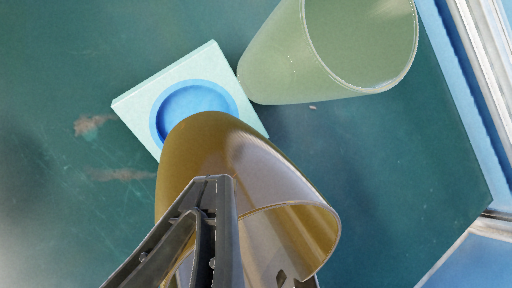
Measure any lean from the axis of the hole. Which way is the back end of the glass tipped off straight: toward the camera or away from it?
The back end is tipped away from the camera.

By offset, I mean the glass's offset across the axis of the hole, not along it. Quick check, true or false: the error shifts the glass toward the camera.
True

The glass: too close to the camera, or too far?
Too close

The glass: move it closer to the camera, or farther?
Farther
